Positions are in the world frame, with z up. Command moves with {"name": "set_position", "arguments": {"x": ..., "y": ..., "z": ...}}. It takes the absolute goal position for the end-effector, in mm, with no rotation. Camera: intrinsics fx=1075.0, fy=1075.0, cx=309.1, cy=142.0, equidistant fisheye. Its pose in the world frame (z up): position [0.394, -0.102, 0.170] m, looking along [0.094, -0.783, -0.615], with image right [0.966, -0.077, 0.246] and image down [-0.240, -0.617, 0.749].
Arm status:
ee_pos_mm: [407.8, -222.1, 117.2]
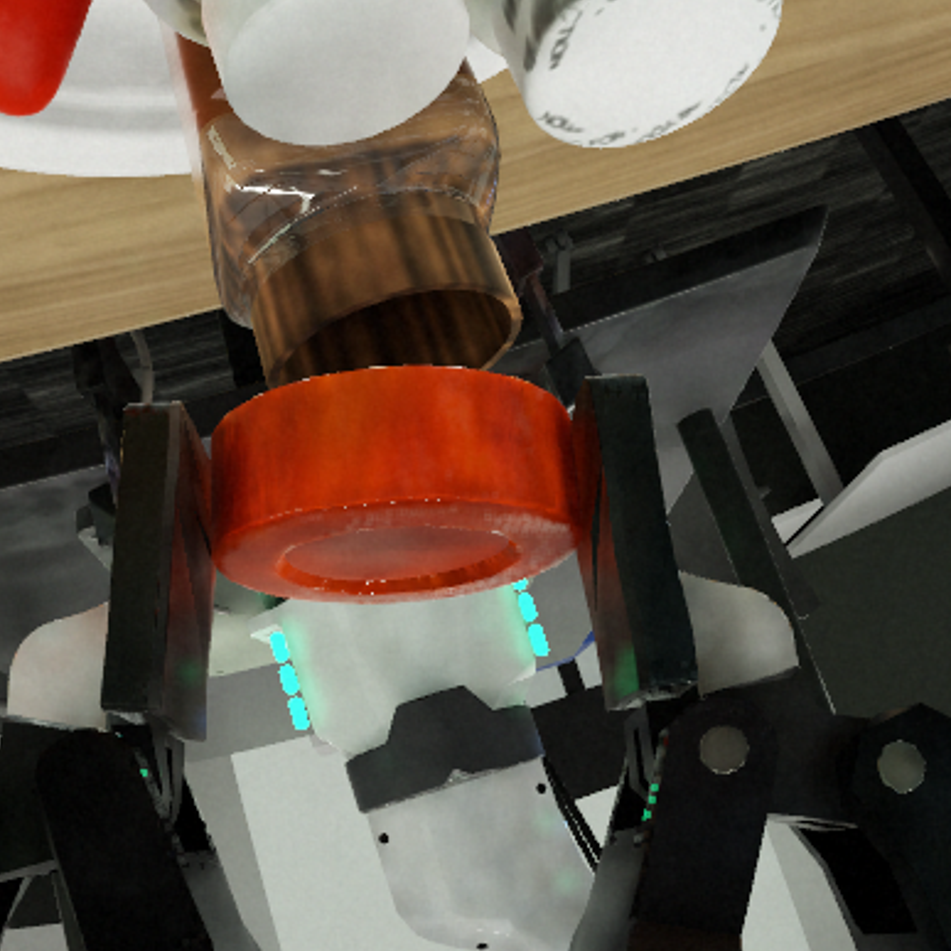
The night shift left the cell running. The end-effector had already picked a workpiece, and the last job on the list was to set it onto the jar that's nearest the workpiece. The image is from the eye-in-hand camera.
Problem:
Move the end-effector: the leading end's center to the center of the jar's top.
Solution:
{"name": "set_position", "arguments": {"x": 413.5, "y": -233.6, "z": 100.6}}
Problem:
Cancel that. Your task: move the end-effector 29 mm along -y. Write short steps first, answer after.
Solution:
Now at [407.8, -222.1, 117.2]
Move by [0.0, -29.0, 0.0]
x: 407.8 + 0.0 = 407.8
y: -222.1 - 29.0 = -251.1
z: 117.2 + 0.0 = 117.2
Final answer: {"name": "set_position", "arguments": {"x": 407.8, "y": -251.1, "z": 117.2}}
